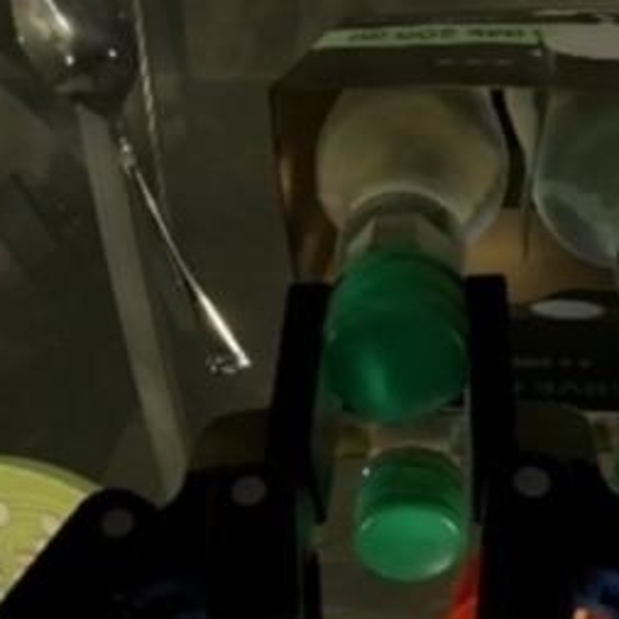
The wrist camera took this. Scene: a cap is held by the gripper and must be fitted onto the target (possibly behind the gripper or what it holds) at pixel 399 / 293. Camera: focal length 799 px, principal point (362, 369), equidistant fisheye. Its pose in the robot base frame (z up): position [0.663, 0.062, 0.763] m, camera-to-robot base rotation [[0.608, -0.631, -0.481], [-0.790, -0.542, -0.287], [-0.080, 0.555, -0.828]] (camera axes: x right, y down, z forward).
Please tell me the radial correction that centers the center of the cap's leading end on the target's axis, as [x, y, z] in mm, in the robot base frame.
[1.0, 1.4, 0.0]
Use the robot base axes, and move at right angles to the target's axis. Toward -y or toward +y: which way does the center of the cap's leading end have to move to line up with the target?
+y
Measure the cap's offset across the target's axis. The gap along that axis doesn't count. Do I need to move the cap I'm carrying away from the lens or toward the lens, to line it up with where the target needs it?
I need to move it toward the lens.
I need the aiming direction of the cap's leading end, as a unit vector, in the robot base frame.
[0.05, 0.05, -1.00]
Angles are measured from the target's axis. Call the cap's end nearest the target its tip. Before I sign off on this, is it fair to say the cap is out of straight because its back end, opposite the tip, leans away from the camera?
Yes
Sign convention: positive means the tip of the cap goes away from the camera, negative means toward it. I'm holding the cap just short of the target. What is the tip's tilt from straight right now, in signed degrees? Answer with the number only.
-4
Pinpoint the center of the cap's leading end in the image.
(401, 306)
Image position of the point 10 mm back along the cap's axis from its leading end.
(399, 339)
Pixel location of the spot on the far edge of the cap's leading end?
(396, 363)
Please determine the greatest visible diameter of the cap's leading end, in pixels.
144
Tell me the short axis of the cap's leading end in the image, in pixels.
120
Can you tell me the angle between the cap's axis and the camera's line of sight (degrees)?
33
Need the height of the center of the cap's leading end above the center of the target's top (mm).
1.7
